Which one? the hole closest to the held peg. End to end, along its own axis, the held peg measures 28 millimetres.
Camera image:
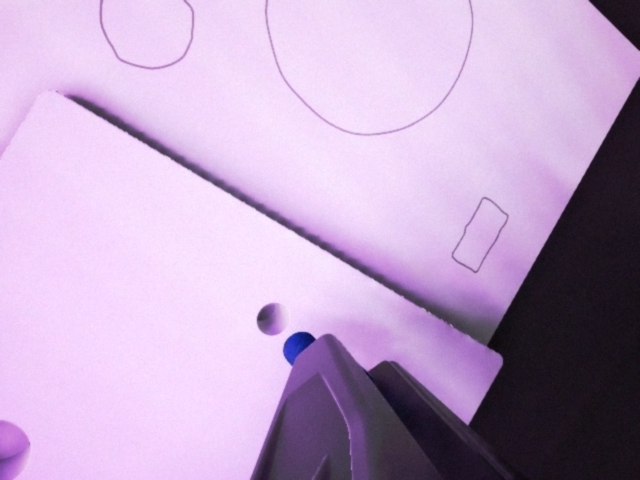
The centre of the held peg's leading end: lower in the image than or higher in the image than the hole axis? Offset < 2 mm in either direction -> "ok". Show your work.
Leading end at (299, 347), hole at (273, 319)
Gap along the axis ≈ 26.3 mm
Pushed straight in, it lands at (268, 315)
Its miss has a component of 4.6 px toward the top of the picture
Scale that way ≈ 3.63 px/mm
Offset = 4.6 / 3.63 = 1.3 mm
=> ok
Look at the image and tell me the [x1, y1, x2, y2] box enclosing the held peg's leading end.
[282, 330, 315, 364]
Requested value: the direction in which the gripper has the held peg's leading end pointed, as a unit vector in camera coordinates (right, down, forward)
[-0.34, -0.17, 0.93]
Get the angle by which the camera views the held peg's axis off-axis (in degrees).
27°
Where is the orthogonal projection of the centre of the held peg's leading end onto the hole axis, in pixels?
(305, 352)
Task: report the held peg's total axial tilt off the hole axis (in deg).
0°
